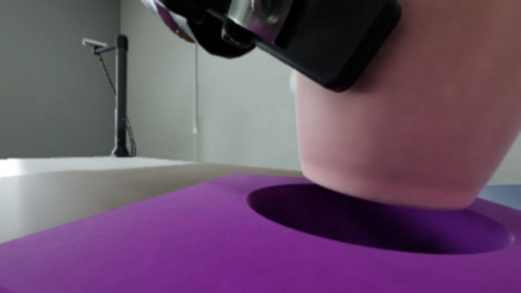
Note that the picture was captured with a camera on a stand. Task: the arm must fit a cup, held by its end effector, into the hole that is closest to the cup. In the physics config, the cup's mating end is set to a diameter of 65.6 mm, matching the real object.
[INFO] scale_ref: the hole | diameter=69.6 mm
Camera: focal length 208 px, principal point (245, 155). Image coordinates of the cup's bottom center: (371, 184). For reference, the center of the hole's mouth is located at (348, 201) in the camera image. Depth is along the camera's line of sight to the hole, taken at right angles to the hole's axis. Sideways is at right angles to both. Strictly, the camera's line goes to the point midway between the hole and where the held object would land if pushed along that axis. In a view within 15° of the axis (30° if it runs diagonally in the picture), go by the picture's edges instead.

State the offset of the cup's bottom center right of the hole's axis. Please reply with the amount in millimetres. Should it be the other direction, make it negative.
7.2
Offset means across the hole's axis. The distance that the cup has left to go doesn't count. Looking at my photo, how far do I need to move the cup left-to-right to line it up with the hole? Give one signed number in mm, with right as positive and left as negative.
-7.2 mm
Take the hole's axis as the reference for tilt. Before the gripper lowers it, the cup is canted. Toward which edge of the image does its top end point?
Right
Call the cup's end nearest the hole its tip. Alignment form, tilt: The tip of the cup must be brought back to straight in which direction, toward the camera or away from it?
The tip must be brought back 3° toward the camera.
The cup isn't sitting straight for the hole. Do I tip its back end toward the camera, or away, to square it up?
Away
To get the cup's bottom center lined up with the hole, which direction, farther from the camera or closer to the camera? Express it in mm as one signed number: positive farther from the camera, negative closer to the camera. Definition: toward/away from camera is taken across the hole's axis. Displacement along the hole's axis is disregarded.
-16.7
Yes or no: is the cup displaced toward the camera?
No
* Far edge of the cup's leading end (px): (369, 173)
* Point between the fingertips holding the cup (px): (427, 94)
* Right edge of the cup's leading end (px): (463, 201)
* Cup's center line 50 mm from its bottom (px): (396, 50)
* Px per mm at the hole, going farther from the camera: 0.7
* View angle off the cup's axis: 79°
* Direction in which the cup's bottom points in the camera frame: [-0.09, 0.99, 0.14]
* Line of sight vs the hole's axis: 77°
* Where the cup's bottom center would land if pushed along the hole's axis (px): (370, 195)
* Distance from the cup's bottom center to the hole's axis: 18.1 mm
